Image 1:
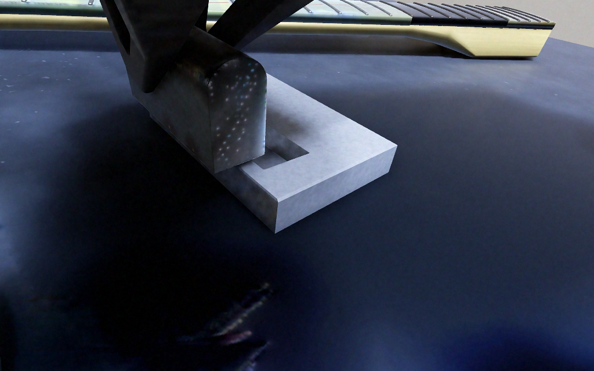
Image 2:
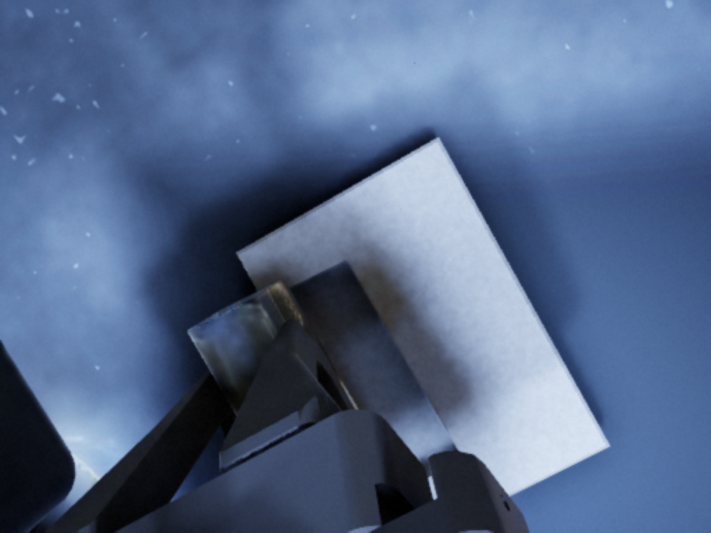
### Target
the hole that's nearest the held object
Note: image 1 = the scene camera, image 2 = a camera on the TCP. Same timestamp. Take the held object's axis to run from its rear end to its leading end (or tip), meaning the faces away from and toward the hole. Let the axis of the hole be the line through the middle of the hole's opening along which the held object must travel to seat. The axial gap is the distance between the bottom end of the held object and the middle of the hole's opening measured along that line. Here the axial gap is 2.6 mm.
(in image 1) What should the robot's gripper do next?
Tilt the held object's rear end 3° farther from the camera, pivoting on its leading end. Shift the held object 16.8 mm right and 4.7 mm farther from the camera. Then slide it straight in.
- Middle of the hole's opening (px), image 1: (236,123)
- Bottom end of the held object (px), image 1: (193,123)
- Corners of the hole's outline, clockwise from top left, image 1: (174,98), (216,89), (309,153), (264,170)
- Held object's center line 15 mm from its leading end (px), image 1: (188,86)
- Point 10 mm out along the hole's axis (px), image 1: (236,100)
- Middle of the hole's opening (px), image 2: (372,375)
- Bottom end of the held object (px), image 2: (310,392)
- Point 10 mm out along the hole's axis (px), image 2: (369,384)
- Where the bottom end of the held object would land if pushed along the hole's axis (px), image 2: (312,389)
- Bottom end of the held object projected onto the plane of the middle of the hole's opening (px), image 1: (193,129)
